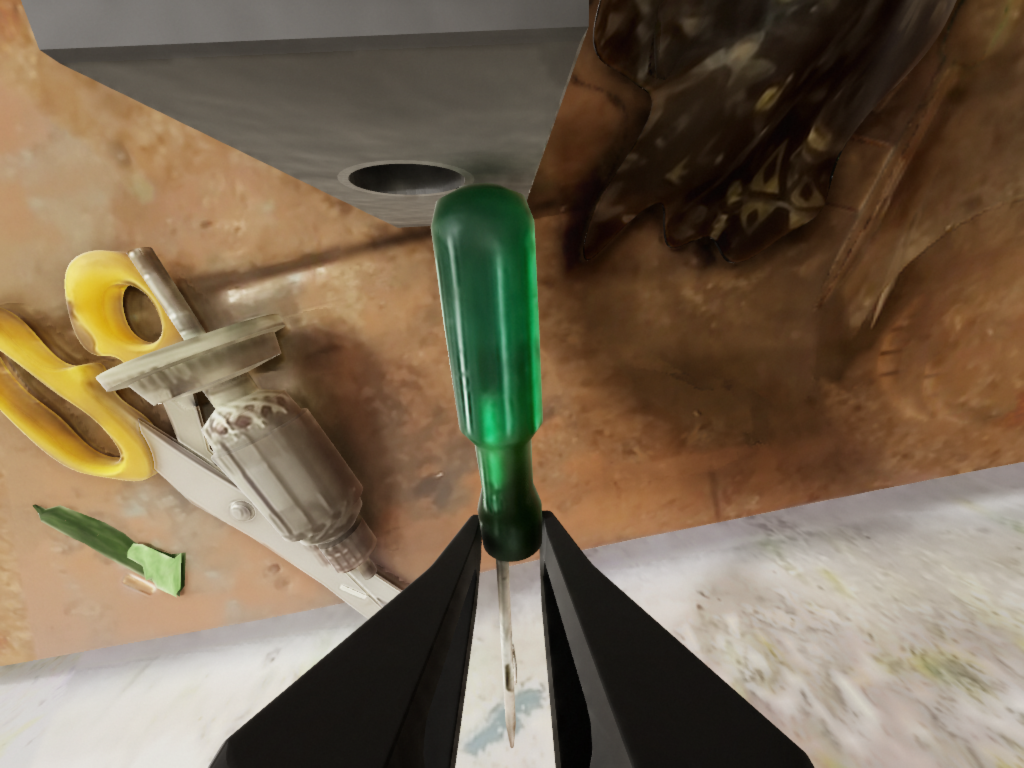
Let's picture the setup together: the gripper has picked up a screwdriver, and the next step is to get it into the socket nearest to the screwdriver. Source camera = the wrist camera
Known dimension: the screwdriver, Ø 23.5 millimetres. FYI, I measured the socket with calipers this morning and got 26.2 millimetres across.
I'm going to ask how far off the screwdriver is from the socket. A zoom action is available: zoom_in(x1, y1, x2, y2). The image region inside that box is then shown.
zoom_in(200, 30, 670, 500)
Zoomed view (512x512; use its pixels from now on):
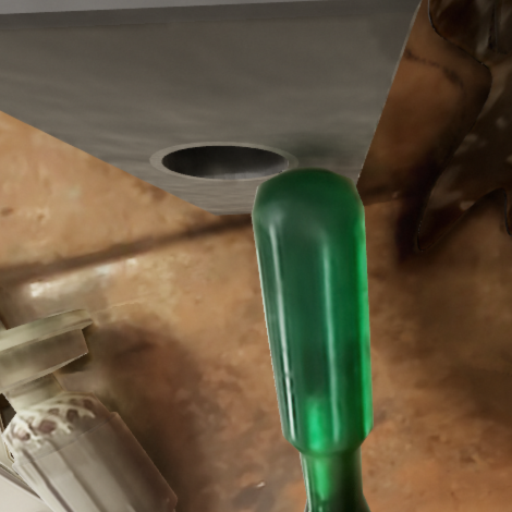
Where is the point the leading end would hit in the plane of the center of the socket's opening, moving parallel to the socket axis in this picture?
(303, 152)
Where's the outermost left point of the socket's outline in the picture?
(163, 166)
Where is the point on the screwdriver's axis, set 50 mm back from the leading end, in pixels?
(324, 399)
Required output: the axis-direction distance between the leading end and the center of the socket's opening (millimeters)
3.1 mm
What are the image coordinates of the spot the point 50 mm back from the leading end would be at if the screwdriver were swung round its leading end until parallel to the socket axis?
(320, 401)
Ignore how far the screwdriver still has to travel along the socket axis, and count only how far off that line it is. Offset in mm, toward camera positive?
8.1 mm
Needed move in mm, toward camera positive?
-8.1 mm
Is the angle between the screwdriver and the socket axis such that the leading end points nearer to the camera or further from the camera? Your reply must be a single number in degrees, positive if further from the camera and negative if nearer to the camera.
-1
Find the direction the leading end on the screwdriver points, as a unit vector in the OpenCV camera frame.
[-0.07, -0.95, -0.31]
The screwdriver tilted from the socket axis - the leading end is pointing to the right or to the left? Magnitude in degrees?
left, 1°
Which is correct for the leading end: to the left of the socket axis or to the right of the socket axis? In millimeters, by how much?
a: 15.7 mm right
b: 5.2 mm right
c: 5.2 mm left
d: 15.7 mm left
a
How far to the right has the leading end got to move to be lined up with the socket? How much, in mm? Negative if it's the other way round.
-15.7
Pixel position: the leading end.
(304, 170)
